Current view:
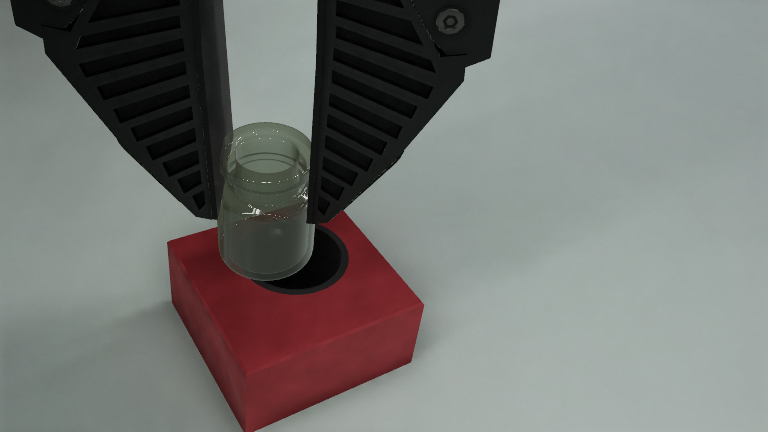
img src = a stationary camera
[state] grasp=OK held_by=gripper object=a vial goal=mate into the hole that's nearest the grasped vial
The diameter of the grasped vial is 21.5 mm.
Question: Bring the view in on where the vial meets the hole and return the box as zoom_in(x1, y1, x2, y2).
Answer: zoom_in(120, 80, 380, 340)
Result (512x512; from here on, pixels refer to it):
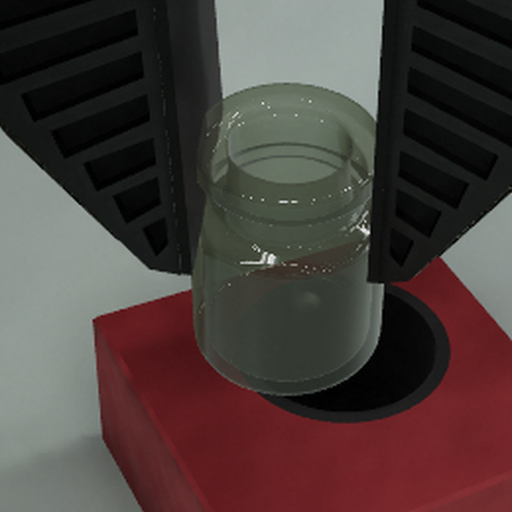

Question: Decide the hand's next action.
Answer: Tilt the vial's back end 4.9° further from the camera, pivoting on its lower end. Shift the vial 6.5 mm to the right and 1.6 mm further from the camera. Then slide it straight in.
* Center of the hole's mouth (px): x=343, y=344
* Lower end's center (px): x=288, y=327
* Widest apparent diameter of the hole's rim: 188 px
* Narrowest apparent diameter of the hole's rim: 128 px
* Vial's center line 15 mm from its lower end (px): x=288, y=235
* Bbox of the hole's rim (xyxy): [248, 283, 436, 412]
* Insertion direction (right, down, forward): [-0.12, 0.76, 0.64]
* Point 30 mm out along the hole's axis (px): x=356, y=141
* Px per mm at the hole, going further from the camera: 5.7
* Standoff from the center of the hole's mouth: 4.0 mm
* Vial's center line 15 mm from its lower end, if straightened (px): x=291, y=227
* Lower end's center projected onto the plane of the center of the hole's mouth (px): x=287, y=351
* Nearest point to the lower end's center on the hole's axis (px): x=344, y=320
